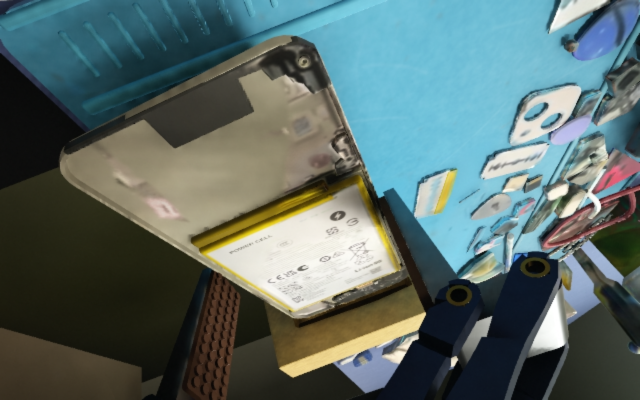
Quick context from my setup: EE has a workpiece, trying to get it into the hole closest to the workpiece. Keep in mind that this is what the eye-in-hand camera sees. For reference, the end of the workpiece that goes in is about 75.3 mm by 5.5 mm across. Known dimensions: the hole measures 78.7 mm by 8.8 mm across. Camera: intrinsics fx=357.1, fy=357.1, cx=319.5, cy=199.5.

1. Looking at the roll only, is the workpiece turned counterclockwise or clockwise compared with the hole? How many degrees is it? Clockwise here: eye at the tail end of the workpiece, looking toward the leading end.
3° clockwise
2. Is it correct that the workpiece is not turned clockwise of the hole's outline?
No
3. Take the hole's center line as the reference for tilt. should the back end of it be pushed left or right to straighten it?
right
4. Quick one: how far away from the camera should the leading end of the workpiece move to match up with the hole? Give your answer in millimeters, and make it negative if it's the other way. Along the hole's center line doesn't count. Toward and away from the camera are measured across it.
-0.1
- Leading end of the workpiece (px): [351, 297]
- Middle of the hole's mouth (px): [353, 301]
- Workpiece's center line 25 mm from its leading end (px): [340, 284]
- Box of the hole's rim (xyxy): [294, 277, 409, 326]
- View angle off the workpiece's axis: 22°
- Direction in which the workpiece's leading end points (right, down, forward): [0.33, 0.51, 0.80]
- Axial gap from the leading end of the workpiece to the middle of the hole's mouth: 8.8 mm
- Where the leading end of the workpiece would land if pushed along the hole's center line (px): [353, 301]
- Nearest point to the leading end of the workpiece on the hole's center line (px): [351, 297]
